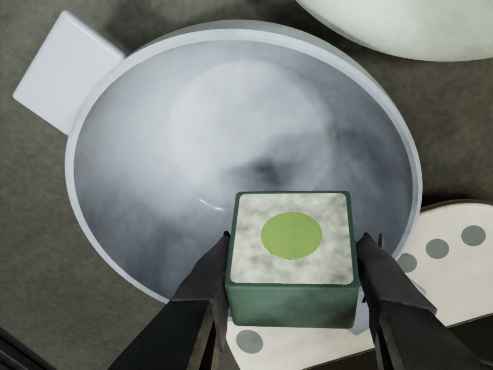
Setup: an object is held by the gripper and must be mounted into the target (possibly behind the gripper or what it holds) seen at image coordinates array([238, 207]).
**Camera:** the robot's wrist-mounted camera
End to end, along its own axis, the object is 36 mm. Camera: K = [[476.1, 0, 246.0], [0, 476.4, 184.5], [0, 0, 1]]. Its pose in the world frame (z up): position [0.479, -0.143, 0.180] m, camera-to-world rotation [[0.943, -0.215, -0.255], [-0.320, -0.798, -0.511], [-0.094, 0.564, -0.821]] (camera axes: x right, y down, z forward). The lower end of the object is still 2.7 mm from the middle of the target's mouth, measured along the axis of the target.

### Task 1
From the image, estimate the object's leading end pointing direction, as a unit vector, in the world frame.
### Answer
[0.05, 0.18, -0.98]
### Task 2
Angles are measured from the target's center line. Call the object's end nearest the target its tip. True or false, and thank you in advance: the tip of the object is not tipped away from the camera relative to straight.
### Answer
True
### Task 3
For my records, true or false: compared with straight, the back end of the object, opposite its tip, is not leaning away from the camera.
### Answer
False
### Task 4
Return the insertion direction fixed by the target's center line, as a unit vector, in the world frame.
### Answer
[0.00, 0.00, -1.00]
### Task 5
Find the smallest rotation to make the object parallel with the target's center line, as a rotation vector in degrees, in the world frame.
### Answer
[-10, 3, 0]
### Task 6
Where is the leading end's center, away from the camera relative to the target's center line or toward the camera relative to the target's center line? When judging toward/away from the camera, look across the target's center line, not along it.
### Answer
Toward
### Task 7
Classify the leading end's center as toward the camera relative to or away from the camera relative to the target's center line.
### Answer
Toward
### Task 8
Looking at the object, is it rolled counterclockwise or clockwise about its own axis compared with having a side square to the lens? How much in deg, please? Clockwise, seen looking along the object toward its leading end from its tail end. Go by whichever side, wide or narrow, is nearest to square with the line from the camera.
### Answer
2 degrees counterclockwise
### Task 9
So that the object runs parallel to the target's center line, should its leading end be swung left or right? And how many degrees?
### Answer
1 degree right
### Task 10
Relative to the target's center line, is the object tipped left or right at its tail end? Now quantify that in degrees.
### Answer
1 degree right
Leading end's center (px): (293, 212)
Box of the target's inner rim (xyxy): [72, 40, 413, 320]
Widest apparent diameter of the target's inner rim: 344 px
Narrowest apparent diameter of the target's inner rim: 278 px
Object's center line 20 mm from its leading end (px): (292, 261)
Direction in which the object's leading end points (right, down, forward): [0.08, -0.71, 0.70]
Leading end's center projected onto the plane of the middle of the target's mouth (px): (293, 207)
